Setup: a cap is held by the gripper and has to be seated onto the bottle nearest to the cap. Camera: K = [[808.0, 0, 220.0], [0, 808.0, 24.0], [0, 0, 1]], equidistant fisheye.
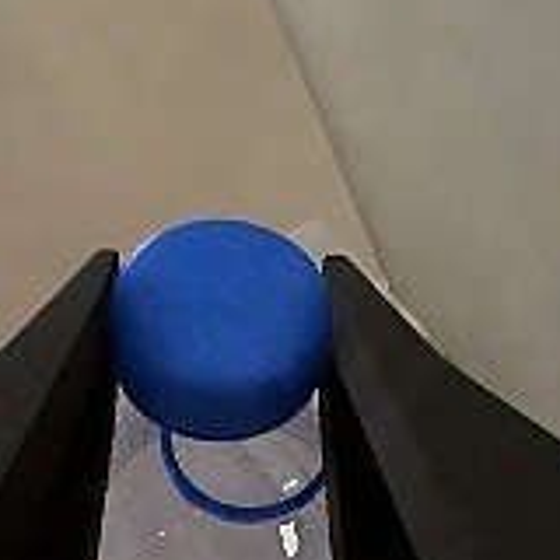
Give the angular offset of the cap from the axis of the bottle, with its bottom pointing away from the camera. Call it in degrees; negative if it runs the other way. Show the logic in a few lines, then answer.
Bottom at (218, 350)
10 mm back along its center line: (220, 309)
If it were straight, that would be at (220, 319)
The difference has a component of 10.3 px away from the camera
At about 6.79 px/mm, that's 10.3 / 6.79 = 1.5 mm
Its top leans asin(1.5 / 10) = 9° that way, so its bottom points towards the camera
Final answer: -9

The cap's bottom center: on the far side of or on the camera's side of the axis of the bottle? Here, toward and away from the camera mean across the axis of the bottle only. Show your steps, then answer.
Bottom at (218, 350), bottle at (254, 413)
Gap along the axis ≈ 15.1 mm
Pushed straight on, it lands at (216, 388)
Its miss has a component of 19.8 px away from the camera
Scale that way ≈ 5.89 px/mm
Offset = 19.8 / 5.89 = 3.4 mm
Final answer: Far side

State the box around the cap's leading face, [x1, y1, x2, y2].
[112, 269, 324, 442]

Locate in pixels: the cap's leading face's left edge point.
(114, 336)

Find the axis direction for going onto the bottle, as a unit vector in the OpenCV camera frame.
[-0.03, 0.73, 0.68]

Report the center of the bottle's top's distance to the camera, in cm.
12.8 cm

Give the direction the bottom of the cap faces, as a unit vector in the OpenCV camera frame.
[-0.03, 0.83, 0.56]
